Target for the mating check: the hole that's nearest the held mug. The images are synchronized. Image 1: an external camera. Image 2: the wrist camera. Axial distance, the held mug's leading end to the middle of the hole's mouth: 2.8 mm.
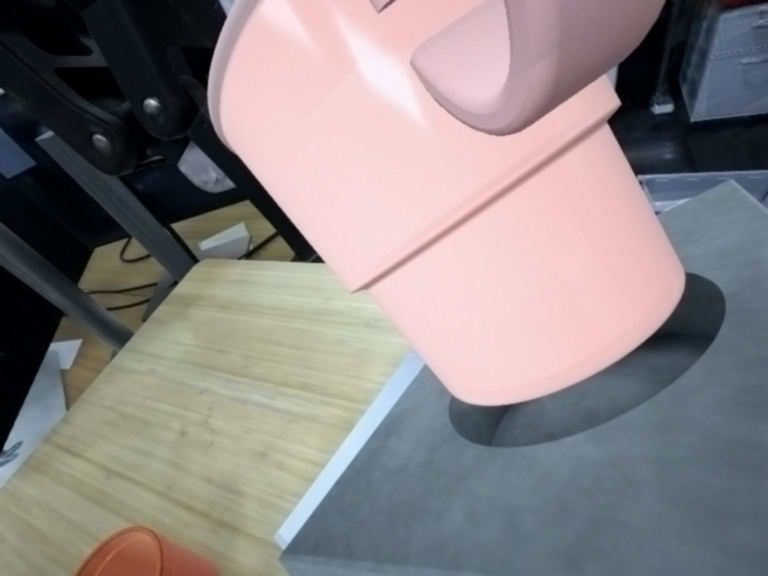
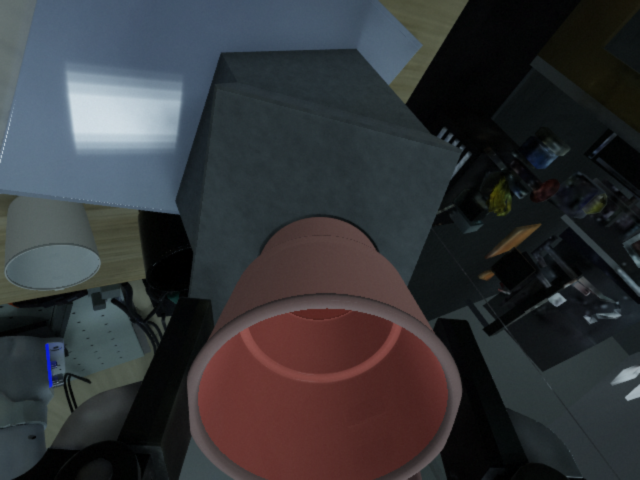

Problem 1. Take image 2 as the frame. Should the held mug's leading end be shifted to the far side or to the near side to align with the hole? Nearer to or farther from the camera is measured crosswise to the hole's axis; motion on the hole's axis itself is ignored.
Far side

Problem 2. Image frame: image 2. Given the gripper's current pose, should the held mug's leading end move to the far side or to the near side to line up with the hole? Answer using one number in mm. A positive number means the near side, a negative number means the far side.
-2.7

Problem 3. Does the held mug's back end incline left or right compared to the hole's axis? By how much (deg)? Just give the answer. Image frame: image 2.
1° right
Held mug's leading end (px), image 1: (551, 330)
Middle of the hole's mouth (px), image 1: (559, 348)
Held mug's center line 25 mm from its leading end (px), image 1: (480, 227)
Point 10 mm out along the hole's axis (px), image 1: (530, 306)
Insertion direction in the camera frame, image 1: [0.58, 0.81, 0.04]
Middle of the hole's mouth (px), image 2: (318, 274)
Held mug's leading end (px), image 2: (319, 271)
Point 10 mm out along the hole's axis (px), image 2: (318, 287)
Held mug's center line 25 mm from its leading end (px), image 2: (320, 309)
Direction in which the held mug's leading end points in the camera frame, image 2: [-0.02, -0.41, 0.91]
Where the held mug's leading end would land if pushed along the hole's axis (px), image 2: (319, 268)
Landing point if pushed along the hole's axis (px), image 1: (559, 342)
